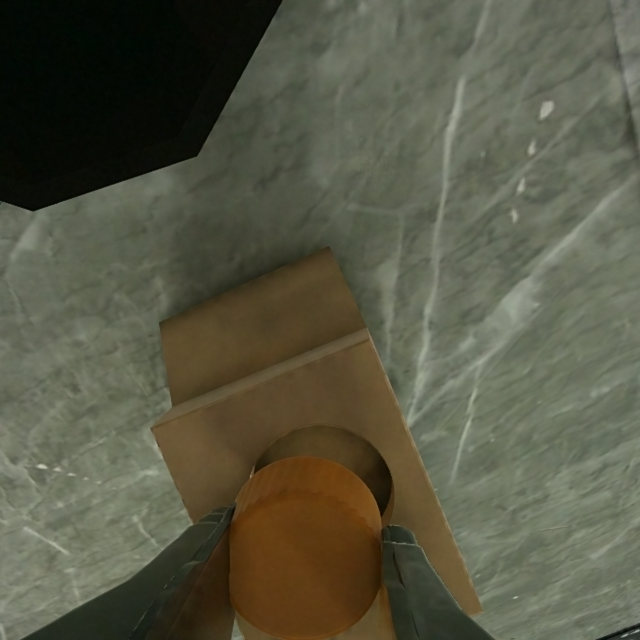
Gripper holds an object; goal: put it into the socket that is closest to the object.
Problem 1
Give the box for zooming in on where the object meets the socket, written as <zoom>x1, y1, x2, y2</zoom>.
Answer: <zoom>150, 310, 470, 630</zoom>
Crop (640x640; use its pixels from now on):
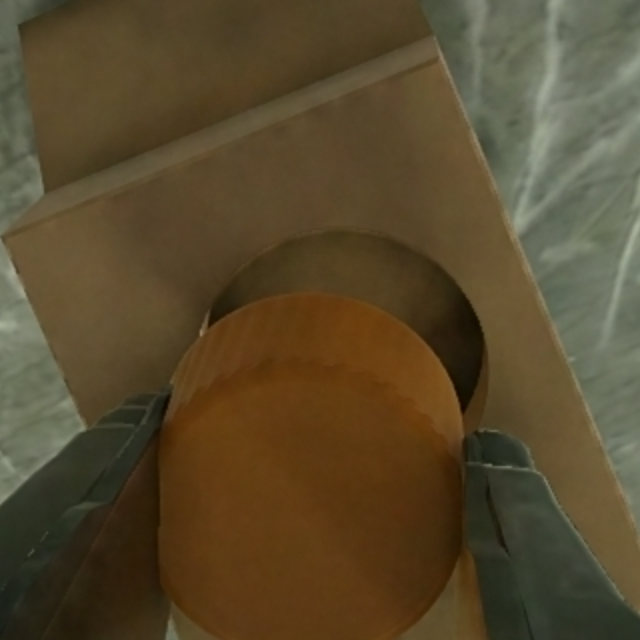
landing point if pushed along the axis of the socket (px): (316,398)
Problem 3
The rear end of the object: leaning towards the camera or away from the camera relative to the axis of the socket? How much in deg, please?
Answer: 5° away
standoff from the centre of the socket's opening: 10.4 mm
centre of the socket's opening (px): (341,372)
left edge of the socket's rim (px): (196,354)
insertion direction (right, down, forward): [0.03, -0.10, 0.99]
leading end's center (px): (311,436)
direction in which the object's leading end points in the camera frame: [0.04, -0.18, 0.98]
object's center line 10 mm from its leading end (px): (304,488)
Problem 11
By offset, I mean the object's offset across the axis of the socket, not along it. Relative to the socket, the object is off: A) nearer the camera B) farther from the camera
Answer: B
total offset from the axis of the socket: 3.7 mm
